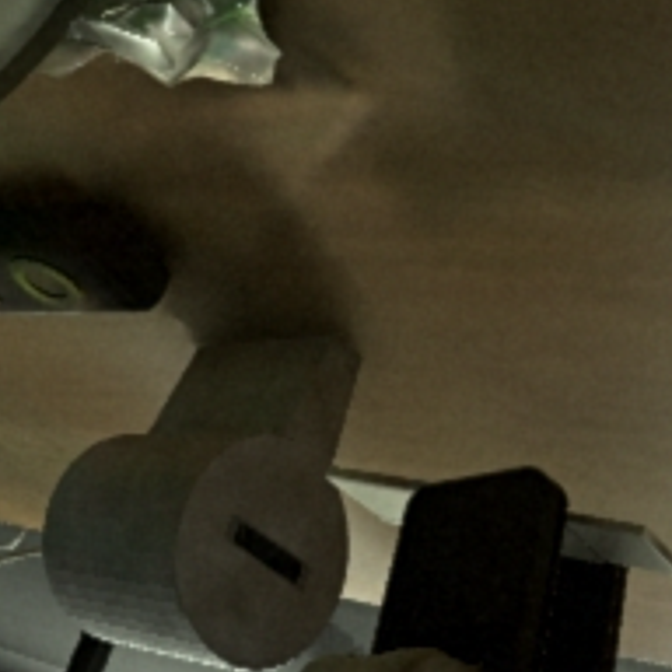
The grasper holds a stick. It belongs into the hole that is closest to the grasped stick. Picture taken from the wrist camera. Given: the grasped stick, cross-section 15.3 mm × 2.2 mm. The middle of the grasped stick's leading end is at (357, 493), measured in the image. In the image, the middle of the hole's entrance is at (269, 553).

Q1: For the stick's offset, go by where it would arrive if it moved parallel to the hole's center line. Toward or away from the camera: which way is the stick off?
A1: Toward the camera
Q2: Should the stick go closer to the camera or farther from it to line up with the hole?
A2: Farther
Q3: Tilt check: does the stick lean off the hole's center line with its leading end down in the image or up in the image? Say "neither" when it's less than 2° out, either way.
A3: Up
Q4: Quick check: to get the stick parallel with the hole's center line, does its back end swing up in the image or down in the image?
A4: Up
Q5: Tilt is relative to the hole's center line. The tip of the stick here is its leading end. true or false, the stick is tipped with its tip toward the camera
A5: false
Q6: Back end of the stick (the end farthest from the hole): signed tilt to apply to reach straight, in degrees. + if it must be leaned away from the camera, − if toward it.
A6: 6°
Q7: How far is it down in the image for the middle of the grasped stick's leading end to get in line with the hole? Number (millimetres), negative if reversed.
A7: 10.8
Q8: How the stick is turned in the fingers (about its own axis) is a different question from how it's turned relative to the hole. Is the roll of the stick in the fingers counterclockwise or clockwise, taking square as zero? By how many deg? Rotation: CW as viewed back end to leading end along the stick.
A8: Counterclockwise, 1°
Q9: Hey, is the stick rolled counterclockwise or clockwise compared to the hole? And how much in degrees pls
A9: Counterclockwise, 1°
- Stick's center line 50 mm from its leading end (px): (628, 546)
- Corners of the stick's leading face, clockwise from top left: (327, 463), (390, 510), (384, 522), (321, 476)
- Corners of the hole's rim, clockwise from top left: (240, 520), (303, 563), (295, 585), (231, 542)
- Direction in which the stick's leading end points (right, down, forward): [-0.65, -0.16, 0.75]
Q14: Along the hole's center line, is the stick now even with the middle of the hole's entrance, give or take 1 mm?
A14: No
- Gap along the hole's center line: 25.2 mm
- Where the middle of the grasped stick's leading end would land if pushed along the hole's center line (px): (246, 488)
